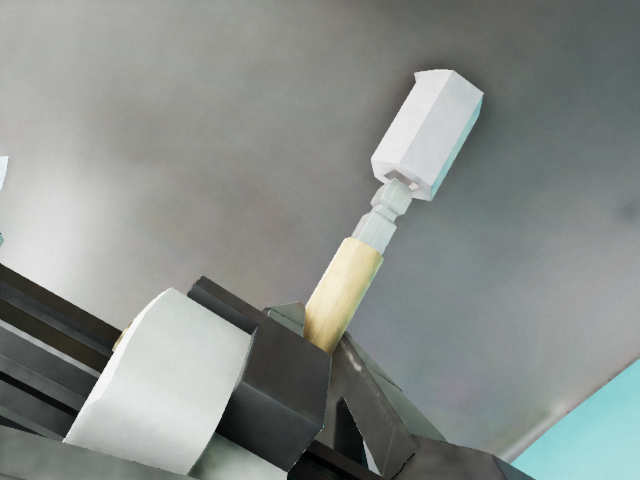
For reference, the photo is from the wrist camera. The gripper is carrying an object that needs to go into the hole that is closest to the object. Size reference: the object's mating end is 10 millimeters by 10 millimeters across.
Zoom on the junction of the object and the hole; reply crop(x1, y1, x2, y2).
crop(310, 120, 480, 290)
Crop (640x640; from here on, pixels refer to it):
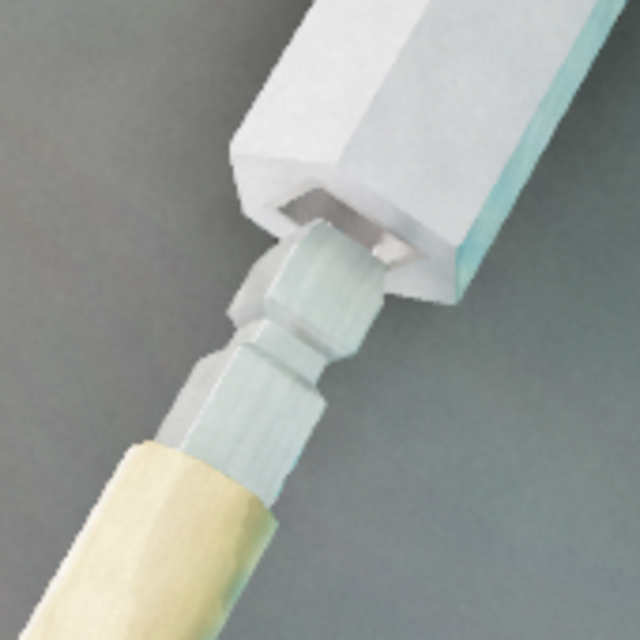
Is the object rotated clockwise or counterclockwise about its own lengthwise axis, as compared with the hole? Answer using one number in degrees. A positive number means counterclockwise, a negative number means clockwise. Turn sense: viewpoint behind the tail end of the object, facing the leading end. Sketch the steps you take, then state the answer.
Across its leading end, its midline runs from x=300, y=222 to x=373, y=272
Matched to the hole, that would run from x=300, y=222 to x=372, y=272
So it's rolled about 0°
Final answer: 0
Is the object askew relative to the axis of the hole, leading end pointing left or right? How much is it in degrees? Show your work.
Leading end at x=336, y=247
30 mm back along its center line: x=183, y=520
If it were straight, that would be at x=179, y=521
The difference has a component of 2.7 px right
At about 11.11 px/mm, that's 2.7 / 11.11 = 0.2 mm
Its tail end leans asin(0.2 / 30) = 0° that way
Final answer: 0°
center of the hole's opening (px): x=343, y=229
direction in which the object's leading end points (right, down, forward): [0.50, -0.84, 0.20]
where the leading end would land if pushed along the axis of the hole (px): x=352, y=220
